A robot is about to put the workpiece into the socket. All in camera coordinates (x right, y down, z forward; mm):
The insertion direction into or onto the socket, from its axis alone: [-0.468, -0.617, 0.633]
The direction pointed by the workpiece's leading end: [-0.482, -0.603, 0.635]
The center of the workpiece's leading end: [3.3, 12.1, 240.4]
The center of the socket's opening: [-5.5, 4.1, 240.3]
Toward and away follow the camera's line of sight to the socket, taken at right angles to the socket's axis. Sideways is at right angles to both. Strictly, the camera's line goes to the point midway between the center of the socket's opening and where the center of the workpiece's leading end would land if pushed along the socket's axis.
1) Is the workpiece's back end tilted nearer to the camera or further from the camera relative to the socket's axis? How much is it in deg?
0 deg

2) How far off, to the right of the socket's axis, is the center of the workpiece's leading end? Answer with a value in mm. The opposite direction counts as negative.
2

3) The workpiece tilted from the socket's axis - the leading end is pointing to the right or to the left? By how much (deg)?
Left, 1 deg

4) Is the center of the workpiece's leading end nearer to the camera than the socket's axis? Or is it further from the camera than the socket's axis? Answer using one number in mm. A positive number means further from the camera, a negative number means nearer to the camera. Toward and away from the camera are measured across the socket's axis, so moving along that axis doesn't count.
7
